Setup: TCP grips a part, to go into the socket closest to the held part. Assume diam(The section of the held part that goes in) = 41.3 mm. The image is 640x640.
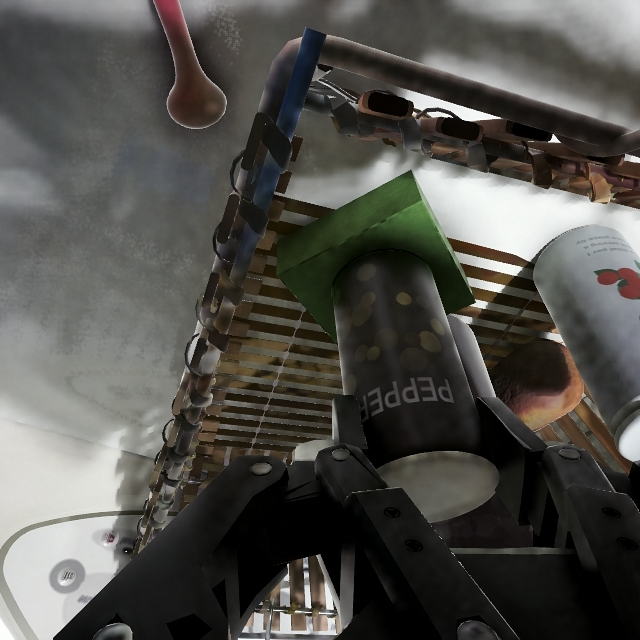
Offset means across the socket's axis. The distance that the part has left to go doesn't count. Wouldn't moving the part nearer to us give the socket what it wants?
No
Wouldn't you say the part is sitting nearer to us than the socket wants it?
Yes
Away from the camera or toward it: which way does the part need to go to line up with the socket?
away
